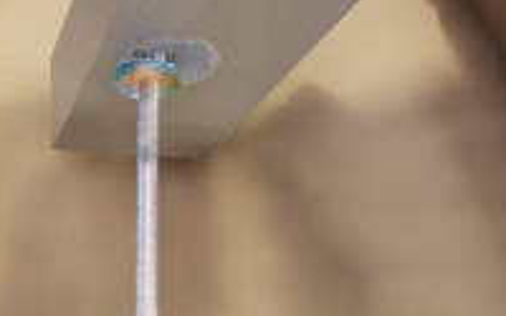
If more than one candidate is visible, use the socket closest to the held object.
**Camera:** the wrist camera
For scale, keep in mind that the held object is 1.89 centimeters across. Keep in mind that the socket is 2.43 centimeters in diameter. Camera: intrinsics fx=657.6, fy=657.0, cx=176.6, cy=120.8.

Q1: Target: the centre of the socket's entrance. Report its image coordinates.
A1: [169, 64]
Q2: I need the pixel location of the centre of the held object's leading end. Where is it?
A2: [148, 77]
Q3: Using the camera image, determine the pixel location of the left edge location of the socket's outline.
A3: [124, 68]
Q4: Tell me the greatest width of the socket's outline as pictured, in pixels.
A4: 89
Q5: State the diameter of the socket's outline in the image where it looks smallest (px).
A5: 46
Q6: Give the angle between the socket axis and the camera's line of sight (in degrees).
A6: 59
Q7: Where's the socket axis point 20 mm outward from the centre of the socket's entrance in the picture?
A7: [176, 129]
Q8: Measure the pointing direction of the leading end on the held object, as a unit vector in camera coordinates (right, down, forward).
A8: [-0.01, -0.88, 0.47]
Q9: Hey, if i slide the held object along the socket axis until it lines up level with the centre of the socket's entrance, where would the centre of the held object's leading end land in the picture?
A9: [147, 66]
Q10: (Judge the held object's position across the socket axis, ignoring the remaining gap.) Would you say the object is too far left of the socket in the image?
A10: Yes
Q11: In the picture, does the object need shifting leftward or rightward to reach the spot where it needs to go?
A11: It needs shifting rightward.
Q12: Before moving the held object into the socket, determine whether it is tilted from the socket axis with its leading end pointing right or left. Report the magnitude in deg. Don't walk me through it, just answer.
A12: 5° right
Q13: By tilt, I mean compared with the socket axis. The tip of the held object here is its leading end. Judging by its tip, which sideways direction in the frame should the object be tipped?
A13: Left
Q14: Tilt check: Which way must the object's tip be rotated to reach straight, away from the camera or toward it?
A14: The tip must be rotated 2° toward the camera.
